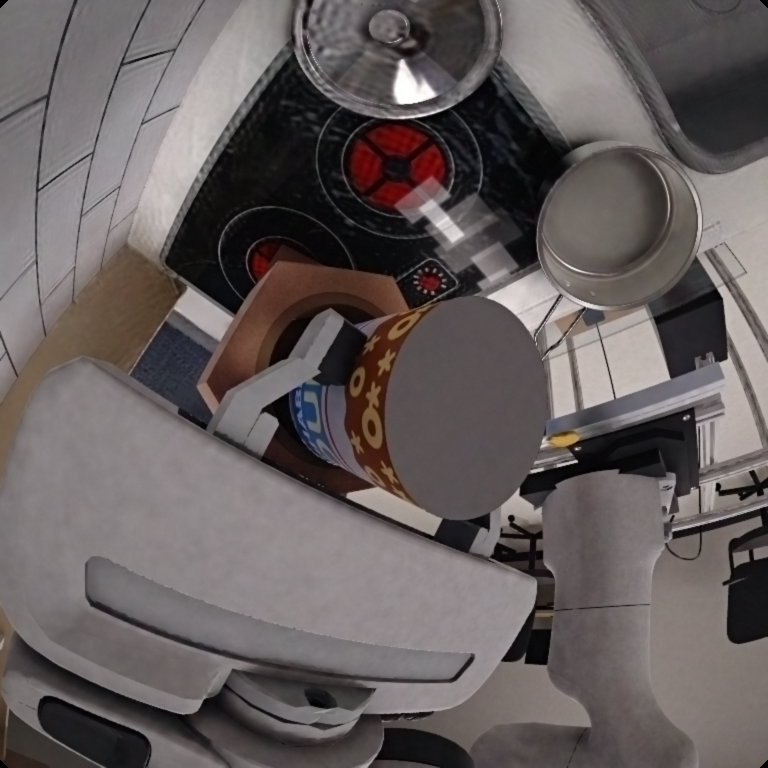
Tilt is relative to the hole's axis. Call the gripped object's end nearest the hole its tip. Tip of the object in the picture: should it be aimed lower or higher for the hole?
lower

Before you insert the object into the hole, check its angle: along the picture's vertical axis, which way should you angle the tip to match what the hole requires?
Down

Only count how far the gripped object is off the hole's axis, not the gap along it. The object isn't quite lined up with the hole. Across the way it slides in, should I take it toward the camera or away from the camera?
toward

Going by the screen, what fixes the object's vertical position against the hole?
Bring it higher

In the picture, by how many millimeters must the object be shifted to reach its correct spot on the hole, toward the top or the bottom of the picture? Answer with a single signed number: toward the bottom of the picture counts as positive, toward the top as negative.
-8.1 mm

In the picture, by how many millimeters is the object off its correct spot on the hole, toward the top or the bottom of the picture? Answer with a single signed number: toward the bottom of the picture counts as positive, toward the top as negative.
+8.1 mm

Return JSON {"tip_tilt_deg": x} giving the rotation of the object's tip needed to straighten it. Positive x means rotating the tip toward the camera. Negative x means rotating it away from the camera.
{"tip_tilt_deg": 3}

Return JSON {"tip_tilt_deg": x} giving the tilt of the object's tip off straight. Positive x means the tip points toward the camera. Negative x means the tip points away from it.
{"tip_tilt_deg": -3}
